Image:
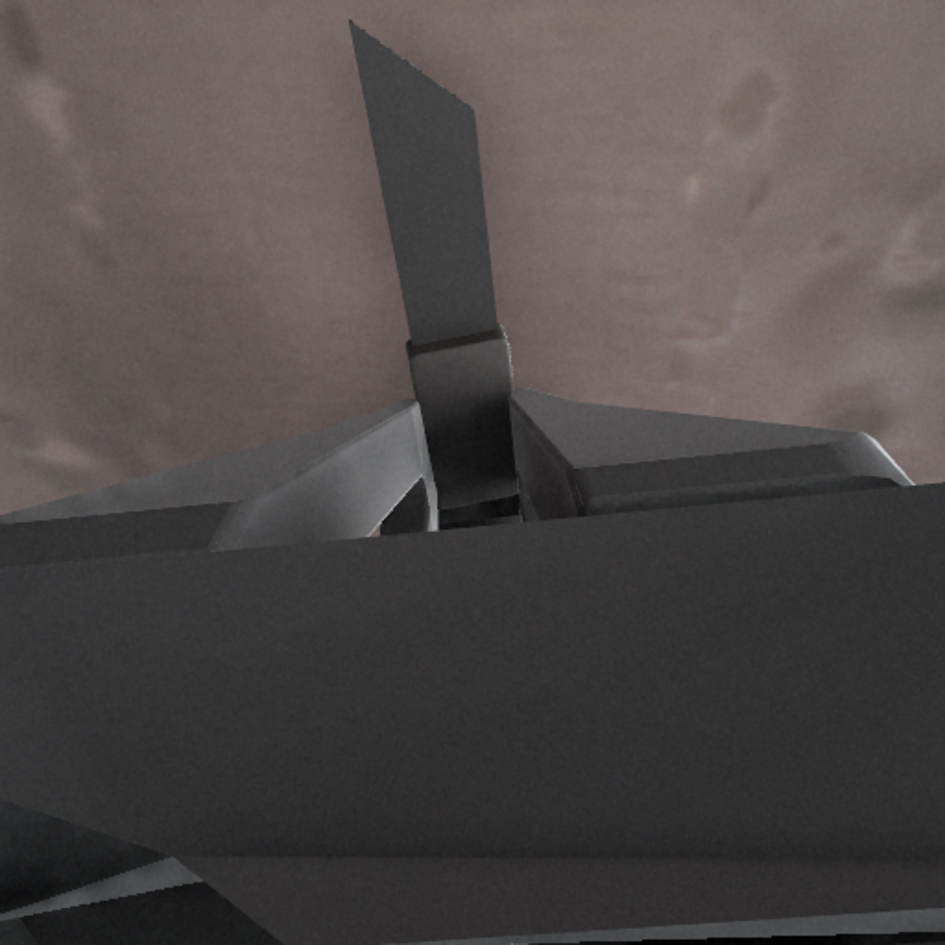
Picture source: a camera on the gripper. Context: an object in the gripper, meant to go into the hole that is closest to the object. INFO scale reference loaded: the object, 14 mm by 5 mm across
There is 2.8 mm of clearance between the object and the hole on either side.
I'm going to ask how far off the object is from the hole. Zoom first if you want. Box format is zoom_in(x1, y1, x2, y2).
zoom_in(250, 180, 680, 610)
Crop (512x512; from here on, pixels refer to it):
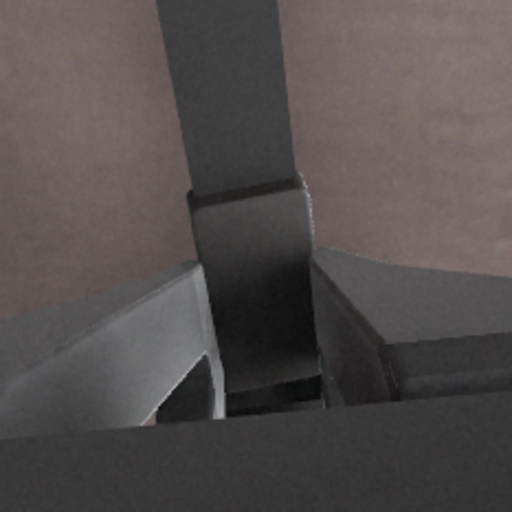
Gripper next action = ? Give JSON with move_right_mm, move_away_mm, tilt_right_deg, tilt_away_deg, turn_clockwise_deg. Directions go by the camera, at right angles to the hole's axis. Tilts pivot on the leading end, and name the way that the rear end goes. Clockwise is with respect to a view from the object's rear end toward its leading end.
{"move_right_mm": 0.2, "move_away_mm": 0.6, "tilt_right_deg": 1, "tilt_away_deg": 1, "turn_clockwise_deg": 7}
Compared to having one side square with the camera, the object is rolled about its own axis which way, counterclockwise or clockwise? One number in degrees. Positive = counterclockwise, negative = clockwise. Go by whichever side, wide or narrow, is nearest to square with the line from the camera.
4.6
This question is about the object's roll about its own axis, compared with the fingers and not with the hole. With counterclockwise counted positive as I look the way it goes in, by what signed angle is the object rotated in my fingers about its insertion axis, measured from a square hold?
8.8°
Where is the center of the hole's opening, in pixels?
[275, 377]
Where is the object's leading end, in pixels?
[273, 373]
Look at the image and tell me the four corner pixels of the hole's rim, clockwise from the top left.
[204, 360], [341, 344], [350, 396], [205, 412]
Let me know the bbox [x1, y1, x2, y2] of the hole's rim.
[204, 344, 350, 412]
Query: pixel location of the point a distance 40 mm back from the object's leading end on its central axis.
[233, 108]
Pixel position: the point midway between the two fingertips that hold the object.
[264, 301]
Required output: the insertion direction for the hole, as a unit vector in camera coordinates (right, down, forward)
[0.10, 0.74, 0.66]
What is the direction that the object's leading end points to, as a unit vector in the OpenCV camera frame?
[0.11, 0.73, 0.67]
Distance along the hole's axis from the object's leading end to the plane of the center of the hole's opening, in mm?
1 mm
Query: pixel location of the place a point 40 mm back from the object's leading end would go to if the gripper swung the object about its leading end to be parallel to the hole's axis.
[239, 104]
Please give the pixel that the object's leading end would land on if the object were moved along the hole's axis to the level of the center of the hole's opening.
[274, 380]
